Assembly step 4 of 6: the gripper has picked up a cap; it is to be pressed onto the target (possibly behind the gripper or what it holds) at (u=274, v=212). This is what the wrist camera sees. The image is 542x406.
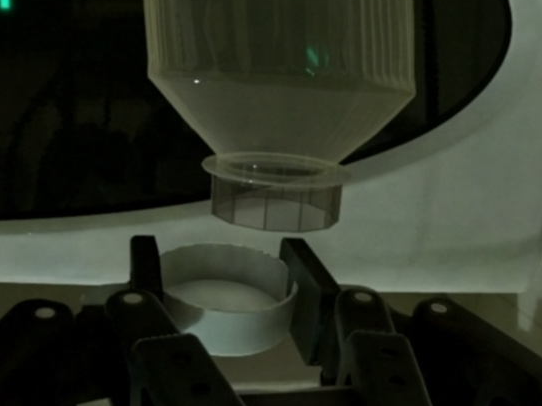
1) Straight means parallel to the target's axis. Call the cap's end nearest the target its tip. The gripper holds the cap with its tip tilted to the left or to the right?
The tip is tilted to the right.
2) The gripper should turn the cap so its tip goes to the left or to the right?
So the tip goes to the left.
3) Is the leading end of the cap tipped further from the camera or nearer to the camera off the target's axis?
Nearer
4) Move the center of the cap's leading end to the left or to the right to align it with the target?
Right
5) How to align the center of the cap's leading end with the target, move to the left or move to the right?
Right
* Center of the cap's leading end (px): (225, 273)
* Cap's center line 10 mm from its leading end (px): (221, 304)
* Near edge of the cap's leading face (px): (218, 311)
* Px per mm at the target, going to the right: 3.7
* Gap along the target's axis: 17.2 mm
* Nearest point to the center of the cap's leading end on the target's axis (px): (268, 273)
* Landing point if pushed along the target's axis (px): (229, 212)
